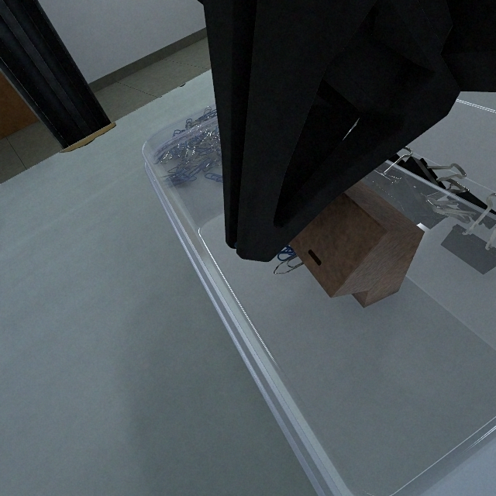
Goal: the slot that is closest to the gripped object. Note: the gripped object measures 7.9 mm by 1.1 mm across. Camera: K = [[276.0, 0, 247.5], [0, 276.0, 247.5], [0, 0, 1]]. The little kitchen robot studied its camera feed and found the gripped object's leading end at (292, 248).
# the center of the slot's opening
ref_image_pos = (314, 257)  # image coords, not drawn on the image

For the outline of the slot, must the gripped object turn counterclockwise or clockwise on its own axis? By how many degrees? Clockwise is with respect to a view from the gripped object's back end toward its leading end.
clockwise, 14°

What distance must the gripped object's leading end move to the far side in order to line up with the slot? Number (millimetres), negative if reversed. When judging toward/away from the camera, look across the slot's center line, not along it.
0.6

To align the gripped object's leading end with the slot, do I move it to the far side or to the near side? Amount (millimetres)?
far side, 0.6 mm

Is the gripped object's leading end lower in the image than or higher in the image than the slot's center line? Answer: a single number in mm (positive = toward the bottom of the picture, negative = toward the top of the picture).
-4.1

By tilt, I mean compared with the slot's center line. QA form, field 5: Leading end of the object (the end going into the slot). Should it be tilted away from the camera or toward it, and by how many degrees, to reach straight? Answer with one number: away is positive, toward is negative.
-2°

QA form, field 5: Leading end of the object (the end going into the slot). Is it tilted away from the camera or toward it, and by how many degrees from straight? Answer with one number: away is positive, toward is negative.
2°

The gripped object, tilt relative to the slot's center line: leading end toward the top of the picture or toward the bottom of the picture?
down

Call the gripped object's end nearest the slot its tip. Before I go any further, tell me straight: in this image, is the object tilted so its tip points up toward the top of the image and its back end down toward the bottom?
No
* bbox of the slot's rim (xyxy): [308, 249, 321, 265]
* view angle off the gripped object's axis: 44°
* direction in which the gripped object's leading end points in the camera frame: [0.80, 0.03, 0.60]
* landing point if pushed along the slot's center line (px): (315, 247)
